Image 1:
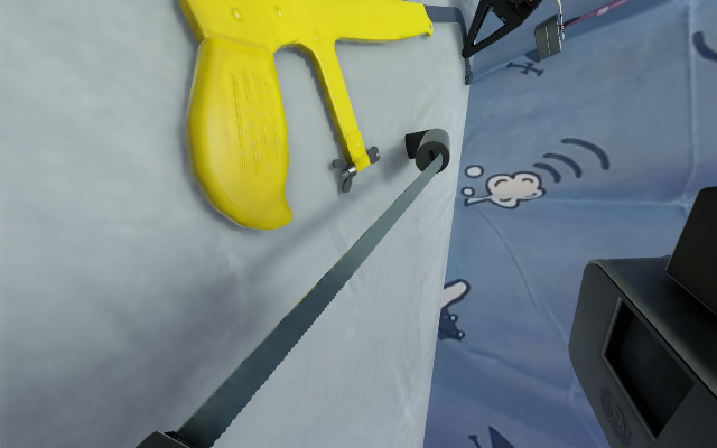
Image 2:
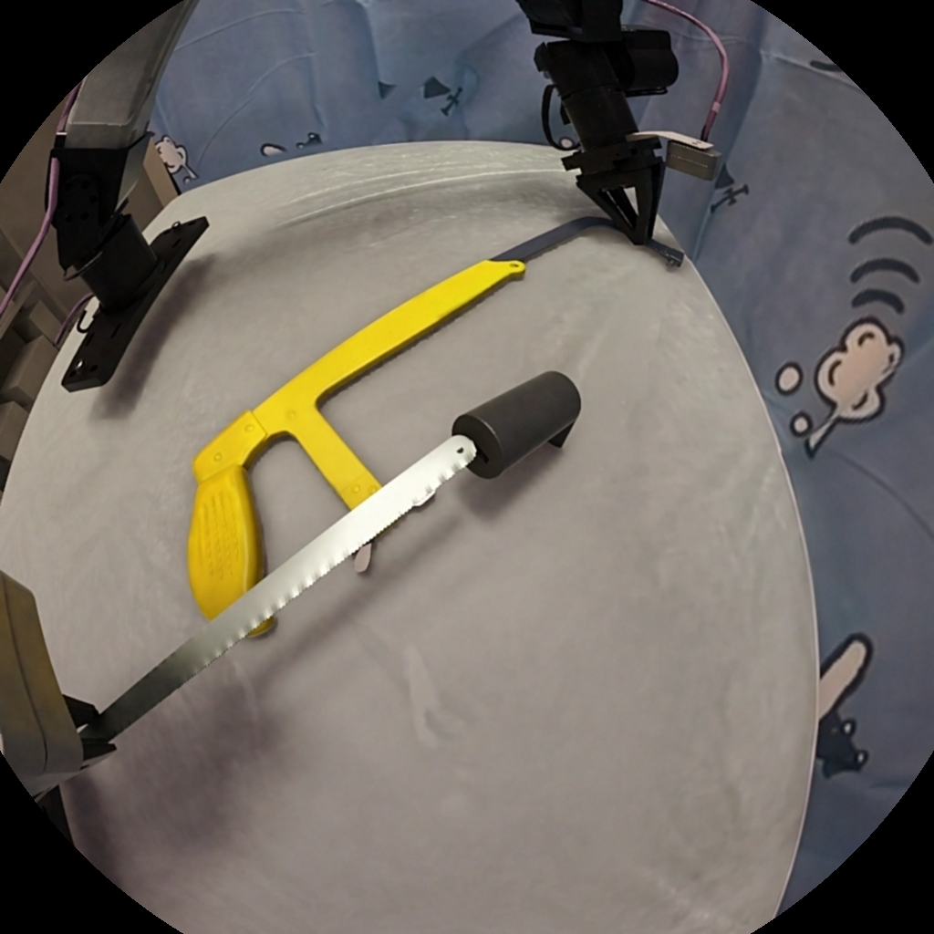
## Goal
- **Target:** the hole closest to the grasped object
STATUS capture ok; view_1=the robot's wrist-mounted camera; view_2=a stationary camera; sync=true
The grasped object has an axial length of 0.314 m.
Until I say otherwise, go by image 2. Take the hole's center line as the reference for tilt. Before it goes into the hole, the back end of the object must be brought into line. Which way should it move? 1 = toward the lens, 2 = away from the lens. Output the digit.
1

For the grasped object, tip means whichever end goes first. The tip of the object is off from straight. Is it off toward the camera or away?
toward

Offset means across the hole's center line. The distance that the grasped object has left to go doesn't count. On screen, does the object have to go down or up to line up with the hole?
Down

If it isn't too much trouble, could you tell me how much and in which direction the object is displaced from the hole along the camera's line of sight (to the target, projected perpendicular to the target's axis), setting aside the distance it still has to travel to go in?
8 mm toward the camera

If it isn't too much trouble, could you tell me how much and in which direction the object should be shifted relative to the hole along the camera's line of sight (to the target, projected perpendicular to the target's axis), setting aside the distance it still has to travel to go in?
8 mm away from the camera

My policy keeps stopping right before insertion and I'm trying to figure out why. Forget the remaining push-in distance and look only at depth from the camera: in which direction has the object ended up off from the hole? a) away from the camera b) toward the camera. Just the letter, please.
b

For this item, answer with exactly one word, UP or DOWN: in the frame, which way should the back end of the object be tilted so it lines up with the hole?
UP
